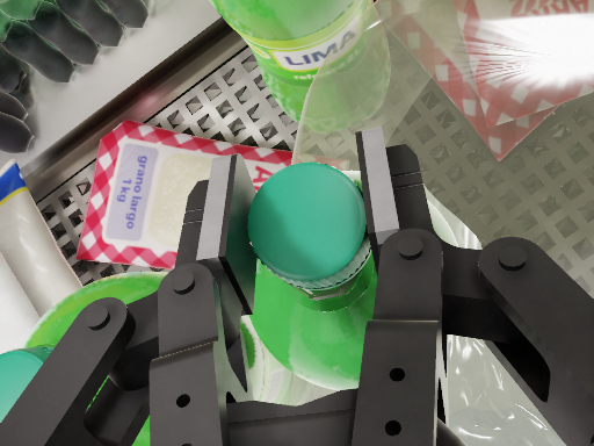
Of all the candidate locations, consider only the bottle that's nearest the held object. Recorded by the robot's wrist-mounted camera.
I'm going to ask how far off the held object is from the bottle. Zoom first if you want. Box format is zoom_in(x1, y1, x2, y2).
zoom_in(190, 130, 440, 380)
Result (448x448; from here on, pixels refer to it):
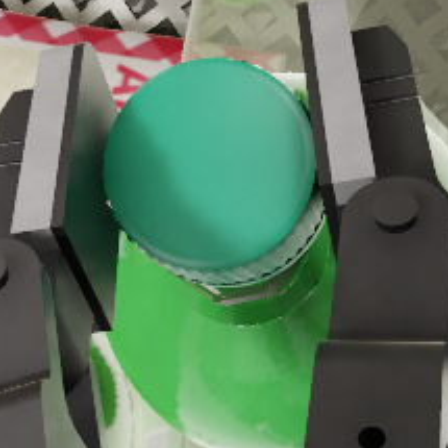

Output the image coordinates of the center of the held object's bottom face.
(227, 182)

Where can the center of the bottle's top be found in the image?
(228, 229)

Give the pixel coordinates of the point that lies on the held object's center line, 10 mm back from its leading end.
(215, 170)

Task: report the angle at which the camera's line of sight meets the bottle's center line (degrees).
12

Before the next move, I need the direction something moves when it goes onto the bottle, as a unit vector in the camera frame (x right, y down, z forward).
[0.21, 0.16, 0.96]

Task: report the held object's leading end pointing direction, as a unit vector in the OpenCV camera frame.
[0.20, 0.20, 0.96]

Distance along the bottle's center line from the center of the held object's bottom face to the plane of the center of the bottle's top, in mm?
Can't tell exactly from nearly end-on: roughly 27 to 48 mm. A side view would help.

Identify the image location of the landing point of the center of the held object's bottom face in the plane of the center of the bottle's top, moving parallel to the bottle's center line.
(258, 209)

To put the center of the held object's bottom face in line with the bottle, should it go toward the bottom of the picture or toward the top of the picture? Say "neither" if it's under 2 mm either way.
Down

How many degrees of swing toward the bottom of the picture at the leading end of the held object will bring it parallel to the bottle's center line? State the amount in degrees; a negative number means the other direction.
-2
